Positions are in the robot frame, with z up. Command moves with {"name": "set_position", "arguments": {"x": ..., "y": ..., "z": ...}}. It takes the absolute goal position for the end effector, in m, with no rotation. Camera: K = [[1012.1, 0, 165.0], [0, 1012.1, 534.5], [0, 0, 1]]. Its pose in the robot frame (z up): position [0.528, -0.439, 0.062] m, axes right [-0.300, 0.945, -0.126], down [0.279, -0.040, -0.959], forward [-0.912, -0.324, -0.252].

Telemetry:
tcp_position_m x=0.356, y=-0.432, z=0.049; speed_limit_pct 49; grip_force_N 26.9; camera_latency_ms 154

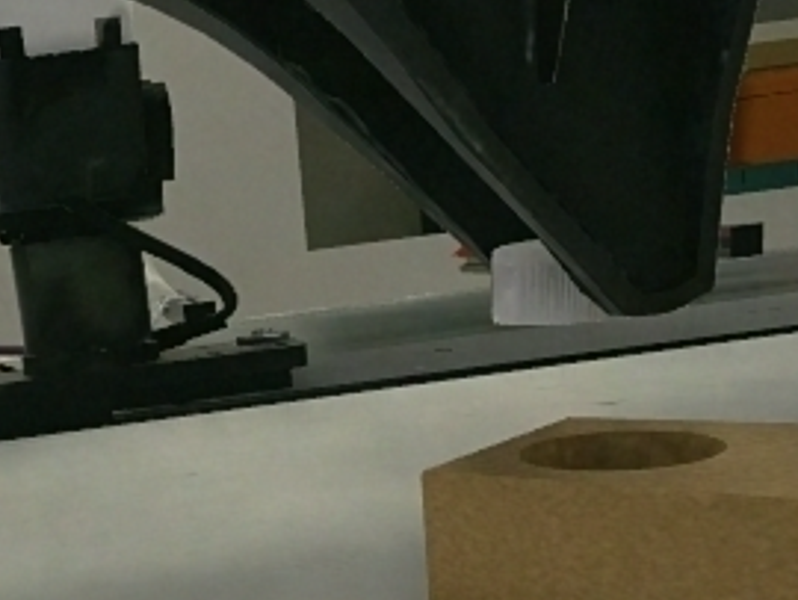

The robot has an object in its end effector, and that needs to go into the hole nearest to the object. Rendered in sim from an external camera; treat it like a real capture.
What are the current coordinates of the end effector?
x=0.356, y=-0.432, z=0.049
